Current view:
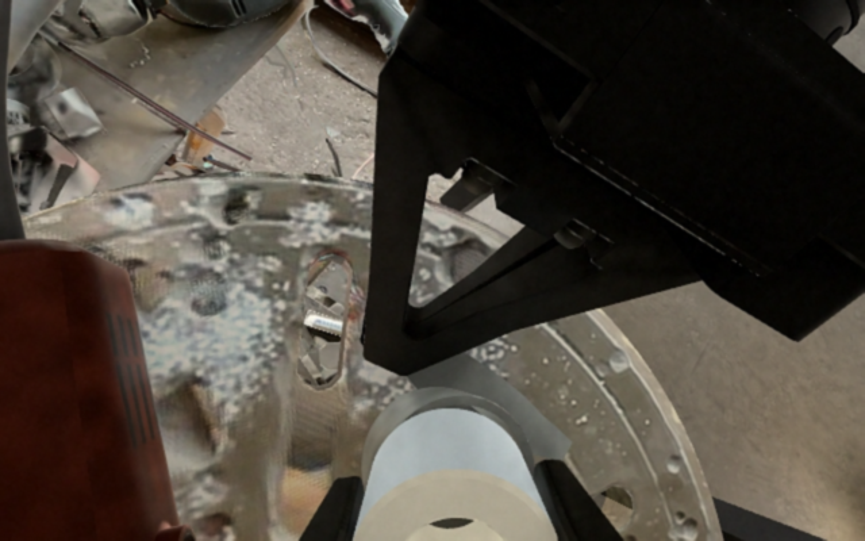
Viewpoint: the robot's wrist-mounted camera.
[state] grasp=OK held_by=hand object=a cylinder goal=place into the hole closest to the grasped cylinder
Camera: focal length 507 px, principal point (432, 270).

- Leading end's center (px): (448, 483)
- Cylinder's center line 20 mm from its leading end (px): (452, 535)
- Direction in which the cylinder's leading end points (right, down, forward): [0.00, -0.05, 1.00]
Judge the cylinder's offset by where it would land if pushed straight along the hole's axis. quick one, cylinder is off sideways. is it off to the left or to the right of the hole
to the left
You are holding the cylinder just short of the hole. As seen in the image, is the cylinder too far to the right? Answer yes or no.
No
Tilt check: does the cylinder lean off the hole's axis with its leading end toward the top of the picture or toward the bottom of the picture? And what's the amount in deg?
Up, 10.6°
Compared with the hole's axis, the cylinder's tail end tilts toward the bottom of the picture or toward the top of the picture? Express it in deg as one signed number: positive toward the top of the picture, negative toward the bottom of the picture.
-10.6
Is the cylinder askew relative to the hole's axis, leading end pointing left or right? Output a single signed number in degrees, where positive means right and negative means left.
14.8
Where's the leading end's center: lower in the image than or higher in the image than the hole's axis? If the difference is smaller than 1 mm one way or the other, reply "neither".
Higher
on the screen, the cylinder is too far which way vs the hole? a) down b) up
b
